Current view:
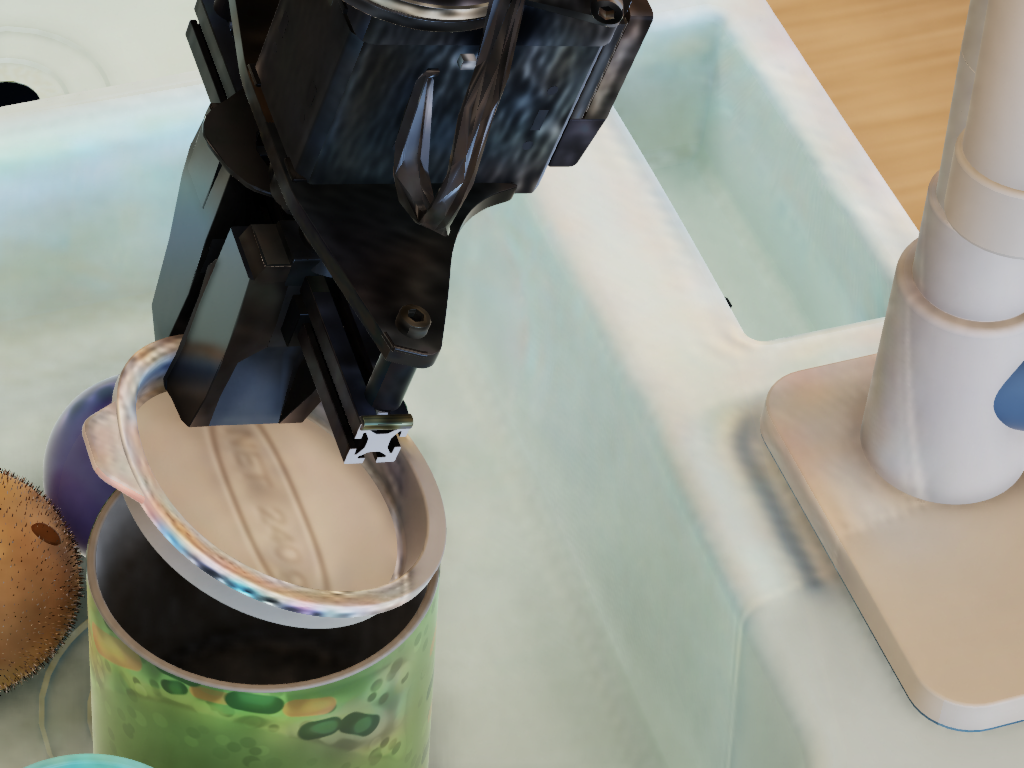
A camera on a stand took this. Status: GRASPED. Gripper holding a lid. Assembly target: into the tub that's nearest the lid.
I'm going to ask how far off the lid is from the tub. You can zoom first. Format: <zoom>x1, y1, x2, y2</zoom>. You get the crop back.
<zoom>0, 178, 590, 768</zoom>
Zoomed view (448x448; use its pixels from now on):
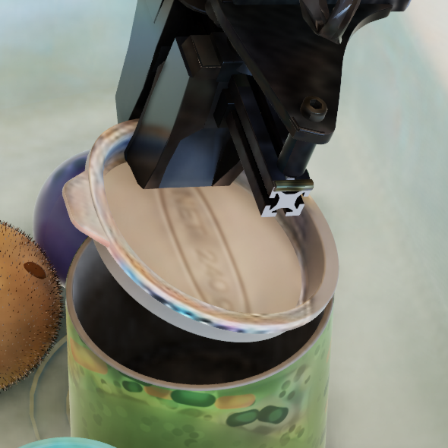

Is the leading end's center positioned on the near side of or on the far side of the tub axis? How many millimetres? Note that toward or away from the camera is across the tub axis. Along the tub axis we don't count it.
far side, 0.2 mm

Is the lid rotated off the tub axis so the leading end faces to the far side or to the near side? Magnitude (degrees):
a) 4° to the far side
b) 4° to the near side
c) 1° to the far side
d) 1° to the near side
b
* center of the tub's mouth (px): (200,288)
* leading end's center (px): (195,247)
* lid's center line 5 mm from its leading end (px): (204,233)
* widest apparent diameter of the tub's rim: 254 px
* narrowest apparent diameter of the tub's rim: 188 px
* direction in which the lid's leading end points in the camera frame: [-0.45, 0.69, 0.57]
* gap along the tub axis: 13.6 mm
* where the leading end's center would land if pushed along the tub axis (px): (194,287)
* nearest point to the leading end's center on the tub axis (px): (201,248)
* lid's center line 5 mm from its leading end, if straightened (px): (195,232)
